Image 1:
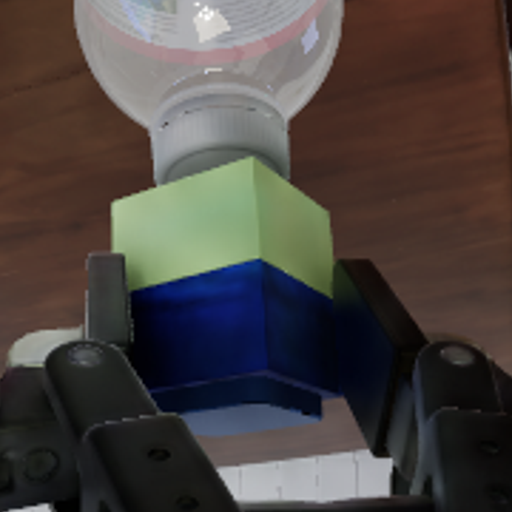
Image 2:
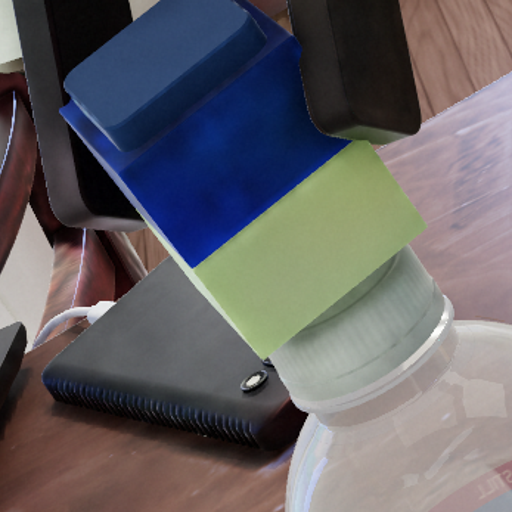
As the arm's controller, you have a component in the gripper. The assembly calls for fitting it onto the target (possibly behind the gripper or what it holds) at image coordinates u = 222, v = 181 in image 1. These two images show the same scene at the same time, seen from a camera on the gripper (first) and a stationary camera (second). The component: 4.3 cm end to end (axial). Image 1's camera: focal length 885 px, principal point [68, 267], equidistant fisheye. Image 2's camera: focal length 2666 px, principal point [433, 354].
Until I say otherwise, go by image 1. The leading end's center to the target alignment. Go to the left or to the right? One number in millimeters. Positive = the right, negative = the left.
0.2
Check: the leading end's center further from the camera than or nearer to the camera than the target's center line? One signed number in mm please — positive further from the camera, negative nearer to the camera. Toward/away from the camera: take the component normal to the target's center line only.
0.3
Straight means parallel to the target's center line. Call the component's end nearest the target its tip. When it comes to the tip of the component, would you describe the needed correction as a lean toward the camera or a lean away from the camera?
Away
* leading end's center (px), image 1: [223, 206]
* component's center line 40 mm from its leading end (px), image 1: [233, 405]
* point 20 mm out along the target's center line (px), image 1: [228, 269]
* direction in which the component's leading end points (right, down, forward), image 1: [0.01, -0.94, 0.34]
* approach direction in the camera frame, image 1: [0.03, -0.88, 0.47]
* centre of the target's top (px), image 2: [328, 284]
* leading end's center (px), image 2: [309, 258]
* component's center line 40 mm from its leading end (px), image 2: [165, 64]
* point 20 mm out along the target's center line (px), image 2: [262, 182]
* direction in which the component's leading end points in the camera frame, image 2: [0.50, 0.68, 0.53]
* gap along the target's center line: 5.6 mm
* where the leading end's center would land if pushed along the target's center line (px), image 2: [327, 286]
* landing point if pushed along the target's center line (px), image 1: [221, 182]
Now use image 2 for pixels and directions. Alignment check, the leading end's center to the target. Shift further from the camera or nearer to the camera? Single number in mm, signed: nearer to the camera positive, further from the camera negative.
-0.2
